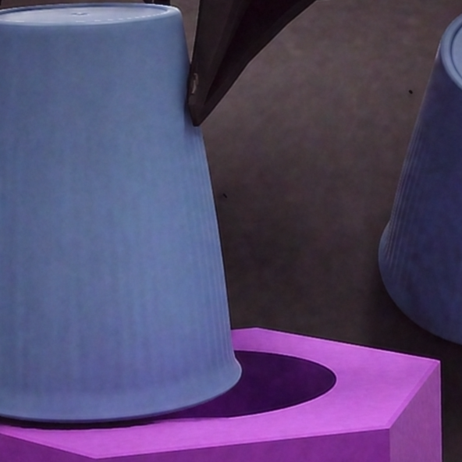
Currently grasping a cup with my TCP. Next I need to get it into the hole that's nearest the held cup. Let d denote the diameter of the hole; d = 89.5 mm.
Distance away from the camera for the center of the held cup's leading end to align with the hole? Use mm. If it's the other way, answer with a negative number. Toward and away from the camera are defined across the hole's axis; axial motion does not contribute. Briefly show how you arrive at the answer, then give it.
Leading end at (98, 380), hole at (187, 382)
Gap along the axis ≈ 3.8 mm
Pushed straight in, it lands at (99, 392)
Its miss has a component of 5.4 px towards the camera
Scale that way ≈ 0.79 px/mm
Offset = 5.4 / 0.79 = 6.8 mm
=> 6.8
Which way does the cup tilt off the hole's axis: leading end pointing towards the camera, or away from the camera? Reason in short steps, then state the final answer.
Leading end at (98, 380)
50 mm back along its center line: (90, 214)
If it were straight, that would be at (90, 212)
The difference has a component of 1.3 px towards the camera
At about 0.51 px/mm, that's 1.3 / 0.51 = 2.5 mm
Its rear end leans asin(2.5 / 50) = 3° that way, so its leading end points away from the camera
=> Away
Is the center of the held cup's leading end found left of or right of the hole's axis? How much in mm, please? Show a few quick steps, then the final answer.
Leading end at (98, 380), hole at (187, 382)
Gap along the axis ≈ 3.8 mm
Pushed straight in, it lands at (99, 392)
Its miss has a component of 88.3 px left
Scale that way ≈ 3.37 px/mm
Offset = 88.3 / 3.37 = 26.2 mm
=> Left, 26.2 mm
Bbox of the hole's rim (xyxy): [38, 350, 336, 421]
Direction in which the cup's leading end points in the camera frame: [0.02, 0.97, 0.24]
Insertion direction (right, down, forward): [0.03, 0.98, 0.19]
